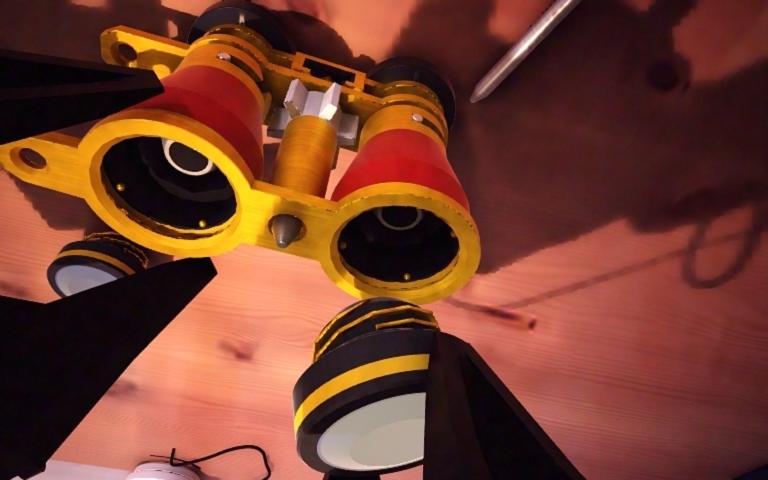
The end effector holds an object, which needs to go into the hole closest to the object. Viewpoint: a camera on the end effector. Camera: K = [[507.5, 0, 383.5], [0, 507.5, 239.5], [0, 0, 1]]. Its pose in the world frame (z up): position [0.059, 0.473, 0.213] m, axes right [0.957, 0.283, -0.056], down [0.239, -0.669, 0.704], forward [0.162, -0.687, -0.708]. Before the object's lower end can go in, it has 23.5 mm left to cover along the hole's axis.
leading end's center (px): (372, 325)
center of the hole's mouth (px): (397, 256)
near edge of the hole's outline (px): (402, 206)
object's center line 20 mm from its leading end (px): (386, 383)
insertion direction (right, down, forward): [0.06, -0.70, 0.71]
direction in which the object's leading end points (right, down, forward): [-0.21, -0.69, 0.69]
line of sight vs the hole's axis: 47°
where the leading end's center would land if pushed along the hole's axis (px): (377, 268)
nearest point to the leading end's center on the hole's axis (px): (394, 314)
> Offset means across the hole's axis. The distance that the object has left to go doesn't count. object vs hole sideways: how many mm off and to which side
6.5 mm, left
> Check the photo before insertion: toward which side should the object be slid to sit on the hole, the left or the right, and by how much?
The right, 6.5 mm
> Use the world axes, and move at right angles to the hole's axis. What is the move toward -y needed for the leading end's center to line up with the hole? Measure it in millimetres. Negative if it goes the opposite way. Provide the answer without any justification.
-7.8
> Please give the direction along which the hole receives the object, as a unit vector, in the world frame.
[0.00, 0.00, -1.00]
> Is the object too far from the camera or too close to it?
Too far from the camera, by 6.4 mm.
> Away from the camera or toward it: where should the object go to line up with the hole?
Toward it
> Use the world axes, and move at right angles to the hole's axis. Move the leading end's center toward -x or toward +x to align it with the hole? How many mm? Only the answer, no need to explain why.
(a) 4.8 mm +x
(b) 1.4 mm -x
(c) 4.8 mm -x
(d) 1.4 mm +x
a
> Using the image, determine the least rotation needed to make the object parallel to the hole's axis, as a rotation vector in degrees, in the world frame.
[4, -15, 0]
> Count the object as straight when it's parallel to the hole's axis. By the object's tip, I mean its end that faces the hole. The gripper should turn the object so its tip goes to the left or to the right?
So the tip goes to the right.
